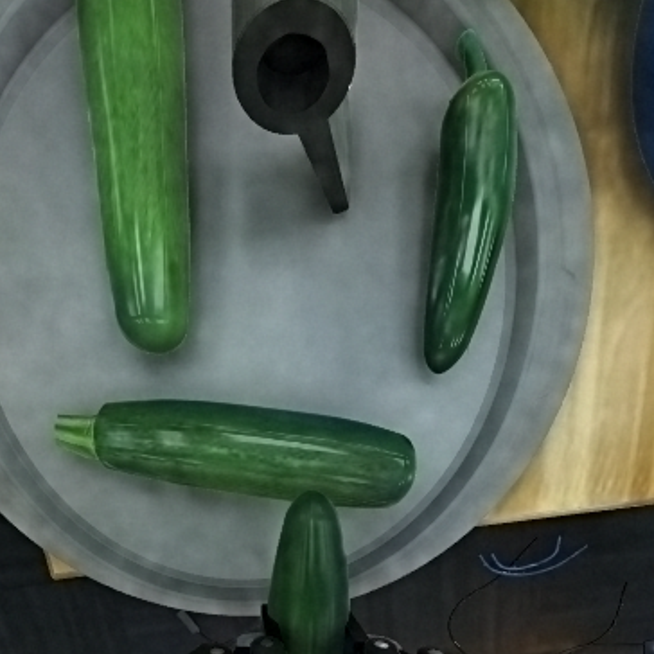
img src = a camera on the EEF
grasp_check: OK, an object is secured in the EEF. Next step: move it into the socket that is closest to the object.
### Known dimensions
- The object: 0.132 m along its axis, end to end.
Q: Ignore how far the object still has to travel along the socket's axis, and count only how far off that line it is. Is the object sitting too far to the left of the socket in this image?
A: No
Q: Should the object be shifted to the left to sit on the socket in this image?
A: Yes
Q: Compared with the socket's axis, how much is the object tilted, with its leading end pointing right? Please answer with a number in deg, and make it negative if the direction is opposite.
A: 0
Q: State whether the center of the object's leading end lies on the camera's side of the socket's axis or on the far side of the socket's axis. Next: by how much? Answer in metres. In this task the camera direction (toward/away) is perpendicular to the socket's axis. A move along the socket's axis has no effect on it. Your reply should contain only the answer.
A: far side, 0.0018 m
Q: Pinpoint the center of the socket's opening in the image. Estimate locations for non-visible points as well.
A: (292, 77)
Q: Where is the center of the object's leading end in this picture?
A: (312, 489)
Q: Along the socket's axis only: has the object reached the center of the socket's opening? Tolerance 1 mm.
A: no
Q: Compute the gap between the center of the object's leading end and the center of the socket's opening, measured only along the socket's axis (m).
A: 0.1335 m
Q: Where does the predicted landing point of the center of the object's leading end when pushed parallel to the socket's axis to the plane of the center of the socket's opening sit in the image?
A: (327, 78)
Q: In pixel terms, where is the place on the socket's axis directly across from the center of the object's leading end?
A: (285, 489)
